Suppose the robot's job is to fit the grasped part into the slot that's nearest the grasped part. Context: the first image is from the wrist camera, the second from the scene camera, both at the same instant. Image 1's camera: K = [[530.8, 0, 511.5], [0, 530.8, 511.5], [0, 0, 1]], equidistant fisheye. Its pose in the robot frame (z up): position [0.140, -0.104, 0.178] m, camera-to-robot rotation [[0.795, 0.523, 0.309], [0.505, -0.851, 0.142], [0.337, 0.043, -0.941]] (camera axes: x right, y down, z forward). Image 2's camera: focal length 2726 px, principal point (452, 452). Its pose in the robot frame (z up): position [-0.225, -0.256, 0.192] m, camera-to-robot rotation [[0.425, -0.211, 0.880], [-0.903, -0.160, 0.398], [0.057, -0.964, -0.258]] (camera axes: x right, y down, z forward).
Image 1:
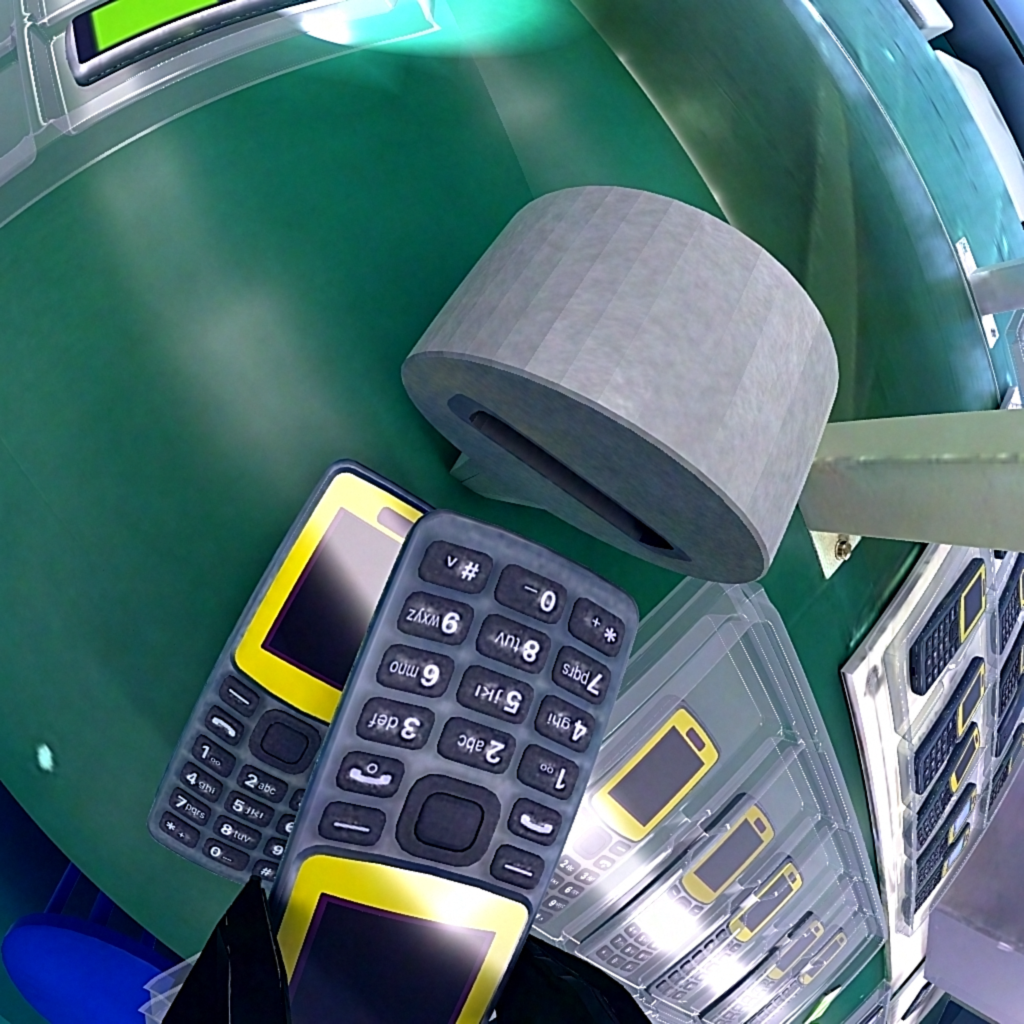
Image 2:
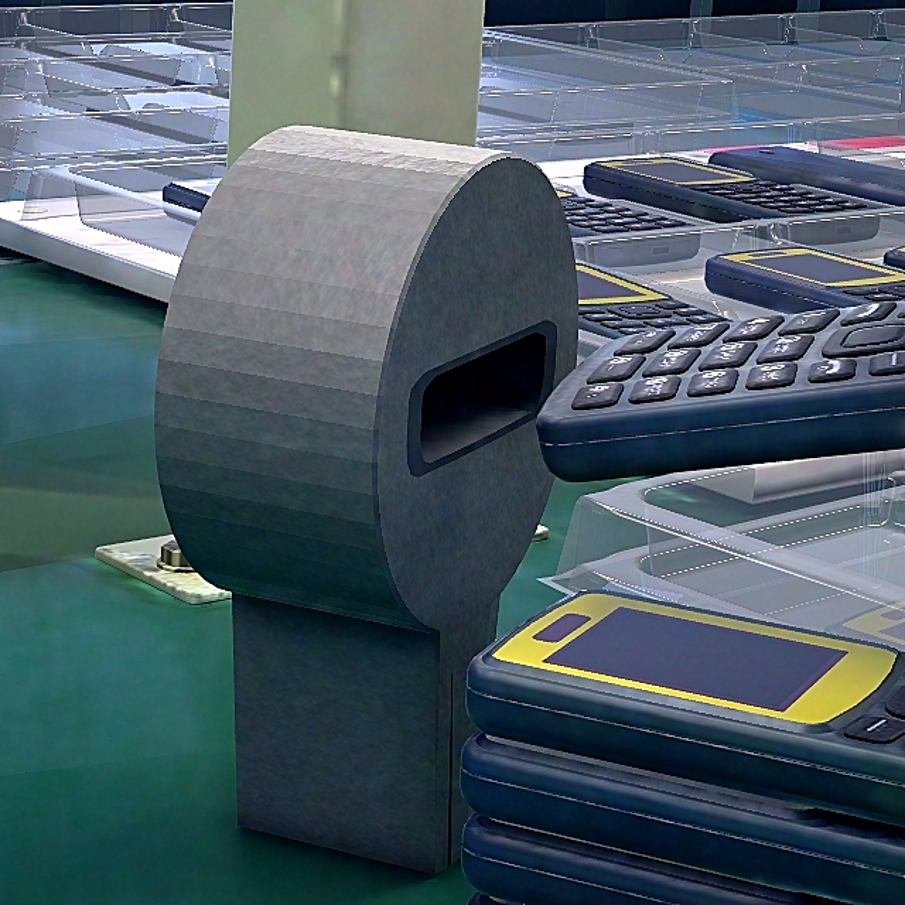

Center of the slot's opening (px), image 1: (574, 485)
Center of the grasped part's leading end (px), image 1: (538, 548)
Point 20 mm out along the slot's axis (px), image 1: (523, 573)
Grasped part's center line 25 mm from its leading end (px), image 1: (494, 671)
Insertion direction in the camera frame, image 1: [0.51, -0.85, 0.14]
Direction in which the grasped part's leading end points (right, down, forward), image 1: [0.33, -0.88, 0.34]
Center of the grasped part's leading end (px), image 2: (564, 408)
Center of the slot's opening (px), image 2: (485, 395)
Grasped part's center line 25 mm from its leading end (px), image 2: (710, 392)
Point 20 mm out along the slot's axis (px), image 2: (596, 414)
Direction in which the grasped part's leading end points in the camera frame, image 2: [-0.92, 0.10, 0.37]
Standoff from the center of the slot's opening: 14 mm
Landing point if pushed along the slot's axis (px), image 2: (485, 395)
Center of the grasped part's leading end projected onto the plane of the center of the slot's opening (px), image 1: (574, 485)
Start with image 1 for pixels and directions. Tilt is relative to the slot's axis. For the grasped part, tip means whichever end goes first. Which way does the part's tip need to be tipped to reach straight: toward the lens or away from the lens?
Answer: Toward the lens, by 11°.
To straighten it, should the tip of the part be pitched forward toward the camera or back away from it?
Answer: The tip should be pitched forward toward the camera.
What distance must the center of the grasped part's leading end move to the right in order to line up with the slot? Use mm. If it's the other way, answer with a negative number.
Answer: 0
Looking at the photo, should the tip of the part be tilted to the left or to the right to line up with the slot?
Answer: To the right.
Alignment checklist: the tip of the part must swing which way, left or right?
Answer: right
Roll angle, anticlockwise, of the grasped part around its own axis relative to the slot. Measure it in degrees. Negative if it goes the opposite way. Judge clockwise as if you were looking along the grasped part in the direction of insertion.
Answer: +7
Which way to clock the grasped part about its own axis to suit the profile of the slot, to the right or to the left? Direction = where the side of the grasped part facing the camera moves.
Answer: Right
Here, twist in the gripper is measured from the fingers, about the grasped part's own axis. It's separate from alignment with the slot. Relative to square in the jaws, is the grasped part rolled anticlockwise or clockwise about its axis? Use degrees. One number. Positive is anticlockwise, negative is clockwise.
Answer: +9
